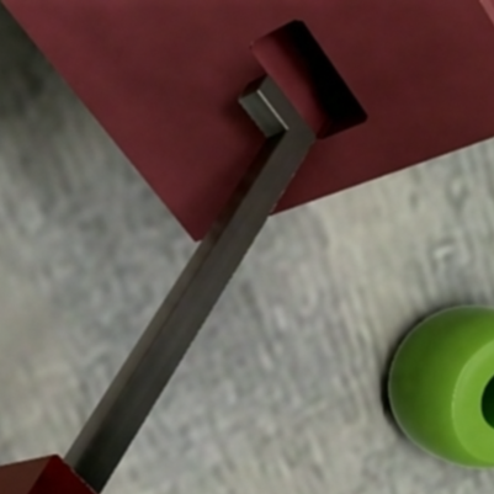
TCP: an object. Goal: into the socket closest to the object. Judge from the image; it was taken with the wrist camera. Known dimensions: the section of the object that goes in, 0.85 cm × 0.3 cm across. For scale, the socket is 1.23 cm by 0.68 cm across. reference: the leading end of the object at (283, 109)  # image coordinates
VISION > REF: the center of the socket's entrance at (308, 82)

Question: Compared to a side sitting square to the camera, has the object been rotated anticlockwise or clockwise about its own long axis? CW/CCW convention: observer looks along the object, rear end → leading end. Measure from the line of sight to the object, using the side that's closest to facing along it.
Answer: clockwise
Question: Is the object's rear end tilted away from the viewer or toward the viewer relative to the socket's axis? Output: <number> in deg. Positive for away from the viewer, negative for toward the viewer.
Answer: 0
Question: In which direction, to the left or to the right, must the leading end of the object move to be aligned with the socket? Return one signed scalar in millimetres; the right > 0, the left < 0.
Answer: +0.6
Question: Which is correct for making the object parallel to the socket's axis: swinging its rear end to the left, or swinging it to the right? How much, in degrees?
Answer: left, 1°
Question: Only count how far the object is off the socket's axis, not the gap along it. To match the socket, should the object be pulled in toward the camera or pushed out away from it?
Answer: Pulled in
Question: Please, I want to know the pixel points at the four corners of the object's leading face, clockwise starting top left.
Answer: (247, 82), (269, 70), (319, 136), (297, 145)
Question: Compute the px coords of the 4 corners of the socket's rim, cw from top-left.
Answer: (246, 44), (299, 17), (370, 119), (316, 141)
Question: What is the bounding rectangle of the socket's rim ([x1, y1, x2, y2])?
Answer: [246, 17, 370, 141]
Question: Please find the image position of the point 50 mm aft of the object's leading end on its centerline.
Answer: (42, 488)
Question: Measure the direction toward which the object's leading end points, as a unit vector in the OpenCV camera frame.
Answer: [0.48, -0.75, 0.45]
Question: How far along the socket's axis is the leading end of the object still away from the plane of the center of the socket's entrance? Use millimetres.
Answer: 0.4 mm
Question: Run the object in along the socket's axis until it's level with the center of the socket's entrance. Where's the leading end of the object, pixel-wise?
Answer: (285, 106)
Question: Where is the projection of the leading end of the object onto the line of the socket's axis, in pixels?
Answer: (306, 84)
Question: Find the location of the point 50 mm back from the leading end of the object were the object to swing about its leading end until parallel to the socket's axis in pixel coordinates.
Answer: (37, 484)
